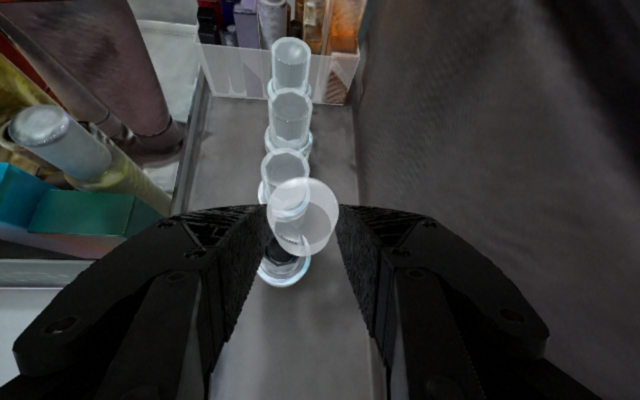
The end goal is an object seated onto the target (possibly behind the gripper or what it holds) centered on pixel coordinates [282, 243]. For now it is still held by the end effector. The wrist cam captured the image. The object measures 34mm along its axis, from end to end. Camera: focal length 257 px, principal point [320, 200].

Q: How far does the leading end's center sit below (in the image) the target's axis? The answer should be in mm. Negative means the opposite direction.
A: -7.2
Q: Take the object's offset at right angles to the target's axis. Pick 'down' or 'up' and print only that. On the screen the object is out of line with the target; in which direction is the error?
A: up
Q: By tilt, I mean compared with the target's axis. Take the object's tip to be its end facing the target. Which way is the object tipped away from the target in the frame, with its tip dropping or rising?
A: rising
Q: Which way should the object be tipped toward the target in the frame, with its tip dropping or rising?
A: dropping
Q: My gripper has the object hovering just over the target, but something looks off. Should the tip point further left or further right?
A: Further left.
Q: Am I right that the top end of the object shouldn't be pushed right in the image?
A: No
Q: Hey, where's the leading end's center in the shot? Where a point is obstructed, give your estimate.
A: [303, 227]
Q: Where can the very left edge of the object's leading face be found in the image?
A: [274, 227]
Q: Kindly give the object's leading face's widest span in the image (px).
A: 56 px
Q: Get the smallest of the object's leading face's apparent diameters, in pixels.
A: 55 px
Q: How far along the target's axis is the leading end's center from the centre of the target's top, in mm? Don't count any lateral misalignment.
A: Hard to tell from nearly end-on: probably 0 to 14 mm. A look from the side would settle it.
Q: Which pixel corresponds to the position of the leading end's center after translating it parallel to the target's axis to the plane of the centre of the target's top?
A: [301, 232]
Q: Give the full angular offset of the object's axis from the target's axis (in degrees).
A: 5 degrees
